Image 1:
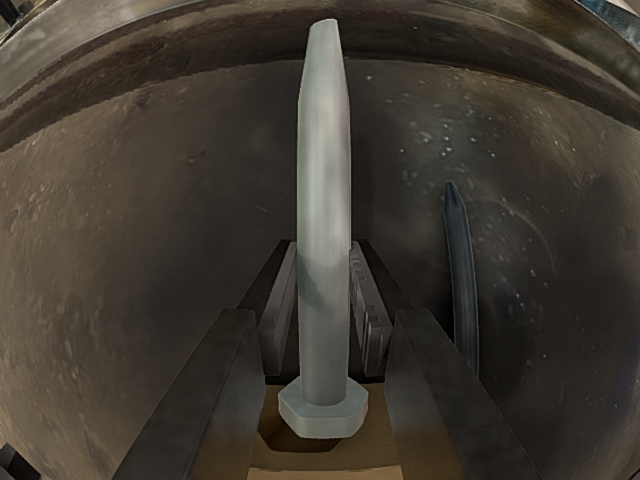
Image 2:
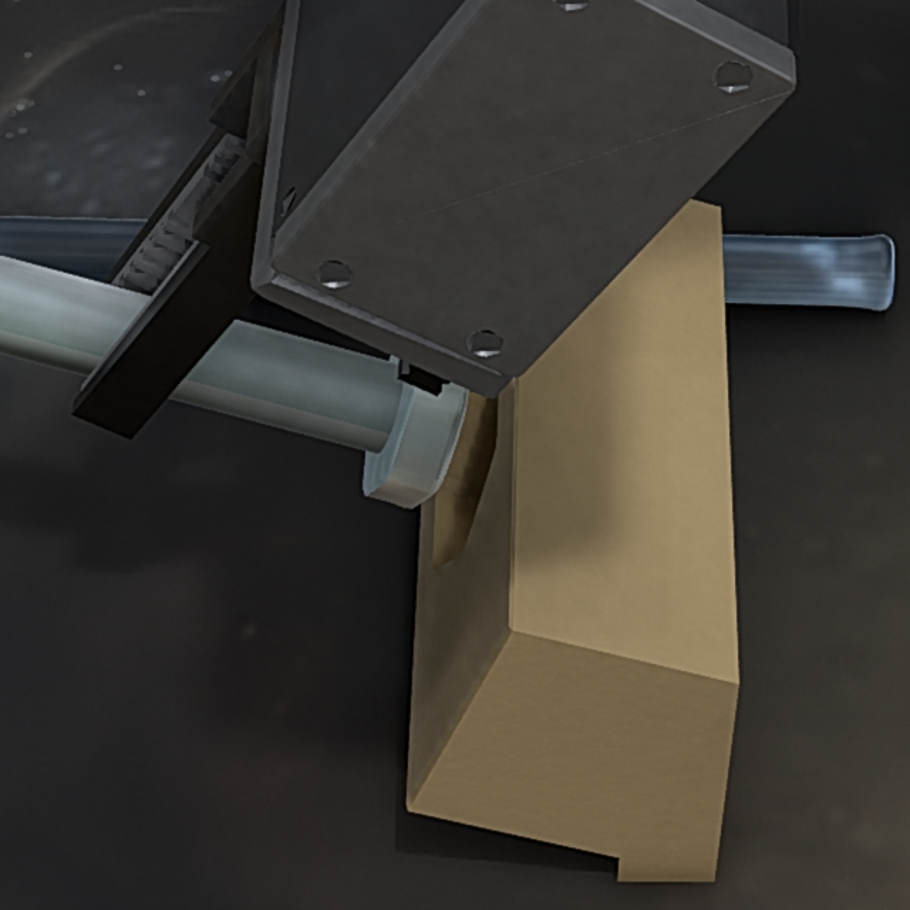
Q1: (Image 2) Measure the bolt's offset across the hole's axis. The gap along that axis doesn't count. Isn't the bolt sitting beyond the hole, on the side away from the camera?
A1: Yes
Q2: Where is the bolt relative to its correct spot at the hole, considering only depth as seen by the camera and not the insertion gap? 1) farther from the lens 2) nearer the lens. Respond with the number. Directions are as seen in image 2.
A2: 1
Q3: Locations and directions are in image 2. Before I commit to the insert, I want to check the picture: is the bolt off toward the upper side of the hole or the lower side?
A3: It's off toward the upper side in the picture.
